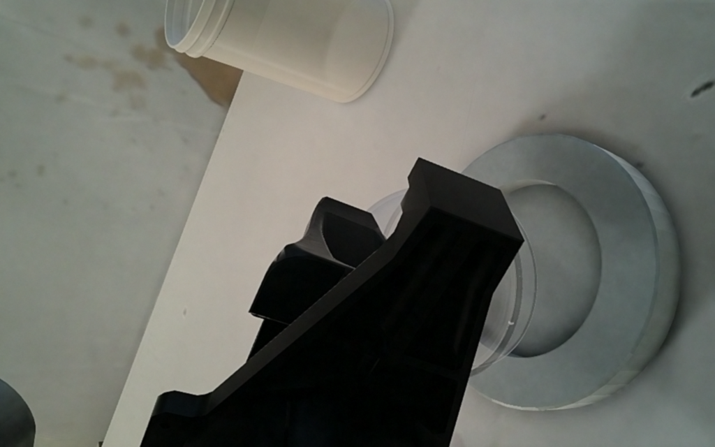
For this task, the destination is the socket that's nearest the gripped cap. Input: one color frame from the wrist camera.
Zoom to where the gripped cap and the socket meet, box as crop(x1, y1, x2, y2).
crop(240, 47, 640, 447)
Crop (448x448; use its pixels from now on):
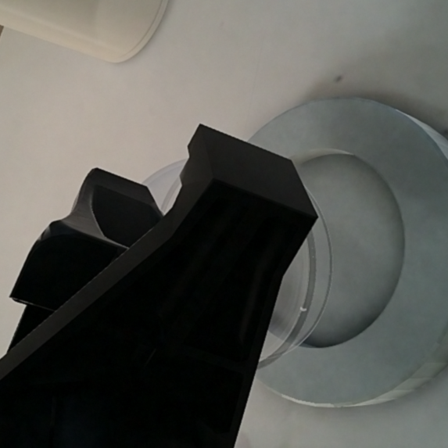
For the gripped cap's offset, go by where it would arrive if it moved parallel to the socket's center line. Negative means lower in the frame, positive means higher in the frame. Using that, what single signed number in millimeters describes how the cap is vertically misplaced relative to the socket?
-9.7 mm
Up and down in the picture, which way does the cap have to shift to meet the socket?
Up
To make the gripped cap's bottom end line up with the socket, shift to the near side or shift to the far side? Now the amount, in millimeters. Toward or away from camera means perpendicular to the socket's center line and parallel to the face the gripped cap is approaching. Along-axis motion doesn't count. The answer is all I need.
7.1 mm to the near side
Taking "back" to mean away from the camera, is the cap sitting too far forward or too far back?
too far back
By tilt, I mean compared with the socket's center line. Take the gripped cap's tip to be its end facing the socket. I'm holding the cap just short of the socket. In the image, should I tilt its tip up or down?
Down
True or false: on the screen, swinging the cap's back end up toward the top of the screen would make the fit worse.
False
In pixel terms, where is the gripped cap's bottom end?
[249, 259]
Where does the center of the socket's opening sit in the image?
[308, 245]
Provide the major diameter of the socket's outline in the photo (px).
200
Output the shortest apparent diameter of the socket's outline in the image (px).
168
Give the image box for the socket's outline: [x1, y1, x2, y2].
[235, 148, 404, 347]
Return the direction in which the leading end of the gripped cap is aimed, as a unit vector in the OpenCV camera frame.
[0.80, 0.05, 0.60]
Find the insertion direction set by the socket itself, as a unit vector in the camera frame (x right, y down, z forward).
[0.79, 0.16, 0.59]
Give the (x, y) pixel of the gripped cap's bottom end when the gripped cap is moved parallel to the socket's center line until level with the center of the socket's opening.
[292, 265]
